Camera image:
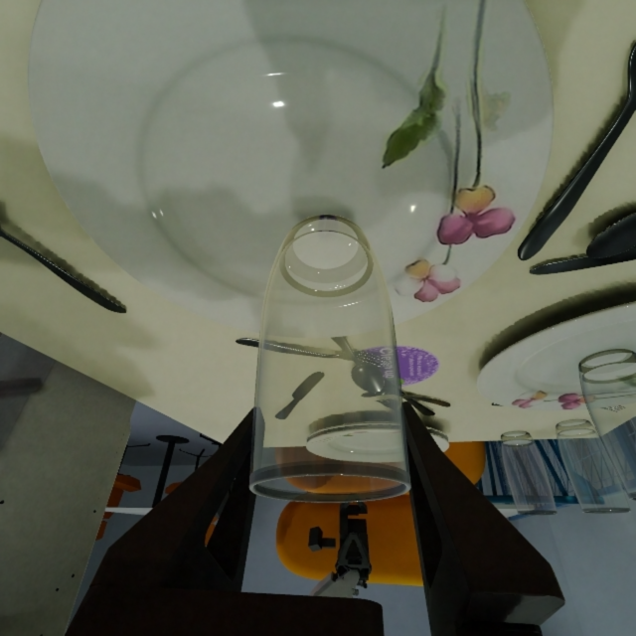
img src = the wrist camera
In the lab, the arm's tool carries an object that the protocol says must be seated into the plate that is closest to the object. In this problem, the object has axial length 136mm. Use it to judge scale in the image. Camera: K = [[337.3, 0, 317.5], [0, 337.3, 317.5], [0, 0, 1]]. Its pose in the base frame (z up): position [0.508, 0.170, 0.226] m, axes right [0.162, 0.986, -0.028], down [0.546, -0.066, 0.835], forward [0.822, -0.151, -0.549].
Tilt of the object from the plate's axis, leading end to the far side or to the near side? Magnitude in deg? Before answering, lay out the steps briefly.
Leading end at (325, 246)
50 mm back along its center line: (326, 310)
If it were straight, that would be at (324, 313)
The difference has a component of 2.5 px to the near side
At about 1.07 px/mm, that's 2.5 / 1.07 = 2.3 mm
Its tail end leans asin(2.3 / 50) = 3° that way, so its leading end points to the far side
Final answer: 3° to the far side

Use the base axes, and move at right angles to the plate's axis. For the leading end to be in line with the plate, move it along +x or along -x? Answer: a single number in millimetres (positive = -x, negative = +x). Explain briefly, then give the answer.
Move right ≈ -18.6 mm, along [0.22, 0.98, 0.00]
Move to the far side ≈ -0.8 mm, along [0.98, -0.22, 0.00]
x: -18.6 × 0.22 + -0.8 × 0.98 = -4.9 mm
Final answer: 4.9

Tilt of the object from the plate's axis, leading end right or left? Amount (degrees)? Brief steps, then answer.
Leading end at (325, 246)
50 mm back along its center line: (326, 310)
If it were straight, that would be at (324, 313)
The difference has a component of 2.1 px right
At about 1.87 px/mm, that's 2.1 / 1.87 = 1.1 mm
Its tail end leans asin(1.1 / 50) = 1° that way, so its leading end points left
Final answer: 1° left

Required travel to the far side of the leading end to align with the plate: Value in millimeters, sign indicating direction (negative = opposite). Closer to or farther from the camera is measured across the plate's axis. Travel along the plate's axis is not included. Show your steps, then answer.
Leading end at (325, 246), plate at (296, 232)
Gap along the axis ≈ 9.1 mm
Pushed straight in, it lands at (325, 235)
Its miss has a component of 1.0 px to the far side
Scale that way ≈ 1.2 px/mm
Offset = 1.0 / 1.2 = 0.8 mm
Final answer: -0.8

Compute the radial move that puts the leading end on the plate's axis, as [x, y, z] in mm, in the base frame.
[-4.9, -18.0, 0.0]

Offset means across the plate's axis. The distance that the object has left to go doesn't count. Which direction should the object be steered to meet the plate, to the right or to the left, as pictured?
It should be steered to the left.

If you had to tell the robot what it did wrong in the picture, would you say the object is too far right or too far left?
I'd say it's too far right.

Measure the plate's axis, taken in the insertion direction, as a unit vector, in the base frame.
[0.00, 0.00, -1.00]

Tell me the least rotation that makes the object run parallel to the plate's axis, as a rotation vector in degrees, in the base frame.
[2, 2, 0]

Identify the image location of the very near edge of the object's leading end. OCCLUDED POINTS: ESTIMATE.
(329, 212)

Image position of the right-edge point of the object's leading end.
(365, 247)

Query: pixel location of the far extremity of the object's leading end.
(322, 273)

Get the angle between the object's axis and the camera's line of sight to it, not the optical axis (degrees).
42
